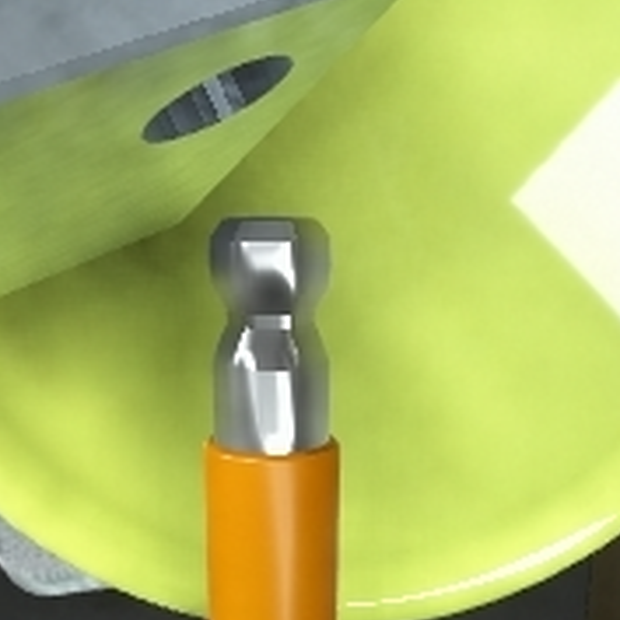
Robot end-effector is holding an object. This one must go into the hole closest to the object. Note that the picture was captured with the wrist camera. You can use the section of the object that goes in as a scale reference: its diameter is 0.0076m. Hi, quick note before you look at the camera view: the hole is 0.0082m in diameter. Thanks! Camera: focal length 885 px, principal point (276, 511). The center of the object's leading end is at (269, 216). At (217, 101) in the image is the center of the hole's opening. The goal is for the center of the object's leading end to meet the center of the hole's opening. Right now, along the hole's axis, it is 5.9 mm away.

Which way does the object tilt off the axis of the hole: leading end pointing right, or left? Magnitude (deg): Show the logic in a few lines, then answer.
Leading end at (269, 216)
10 mm back along its center line: (270, 410)
If it were straight, that would be at (350, 396)
The difference has a component of 79.0 px left
At about 18.69 px/mm, that's 79.0 / 18.69 = 4.2 mm
Its back end leans asin(4.2 / 10) = 25° that way, so its leading end points right
So: 25° right
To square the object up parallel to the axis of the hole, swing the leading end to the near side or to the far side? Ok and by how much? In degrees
7° to the far side
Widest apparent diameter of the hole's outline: 169 px
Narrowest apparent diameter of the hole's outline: 43 px
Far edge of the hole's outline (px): (225, 119)
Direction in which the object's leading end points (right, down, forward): [0.00, -0.94, -0.33]
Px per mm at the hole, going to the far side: 5.2
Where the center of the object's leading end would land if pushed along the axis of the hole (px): (218, 103)
